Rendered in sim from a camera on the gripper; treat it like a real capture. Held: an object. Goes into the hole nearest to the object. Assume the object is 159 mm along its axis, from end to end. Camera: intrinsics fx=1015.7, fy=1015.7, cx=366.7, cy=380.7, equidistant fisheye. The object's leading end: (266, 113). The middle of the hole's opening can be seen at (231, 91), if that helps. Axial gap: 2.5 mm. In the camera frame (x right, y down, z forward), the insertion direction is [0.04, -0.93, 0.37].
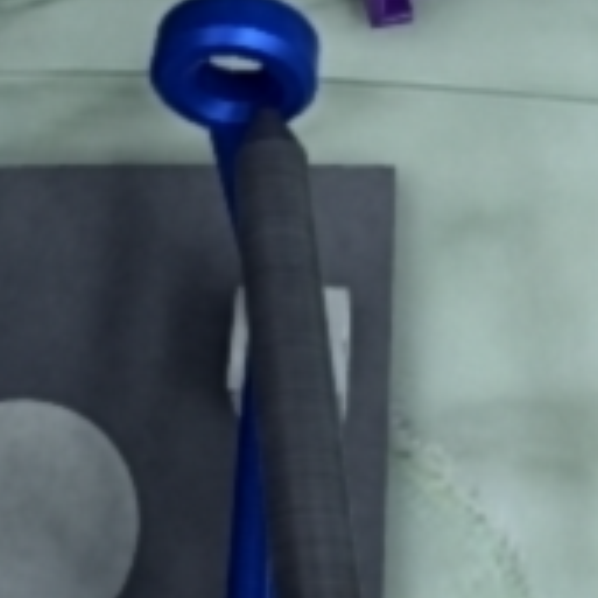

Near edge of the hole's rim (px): (234, 59)
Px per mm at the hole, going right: 6.1
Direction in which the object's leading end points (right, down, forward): [-0.13, -0.93, 0.35]
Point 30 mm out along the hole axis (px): (210, 248)
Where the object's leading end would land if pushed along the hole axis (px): (267, 101)
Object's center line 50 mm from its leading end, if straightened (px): (237, 396)
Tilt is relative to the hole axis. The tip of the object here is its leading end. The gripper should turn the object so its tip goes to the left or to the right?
So the tip goes to the right.
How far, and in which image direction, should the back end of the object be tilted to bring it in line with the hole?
9° to the left
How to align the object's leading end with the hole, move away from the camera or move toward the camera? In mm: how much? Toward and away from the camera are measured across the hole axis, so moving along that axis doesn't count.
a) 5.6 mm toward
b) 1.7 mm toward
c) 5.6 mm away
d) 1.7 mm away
b
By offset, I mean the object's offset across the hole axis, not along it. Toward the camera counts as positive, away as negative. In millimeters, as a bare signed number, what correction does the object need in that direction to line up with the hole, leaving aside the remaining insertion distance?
1.7
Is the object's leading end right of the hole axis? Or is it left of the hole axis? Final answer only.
Right
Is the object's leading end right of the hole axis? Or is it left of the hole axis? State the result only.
Right
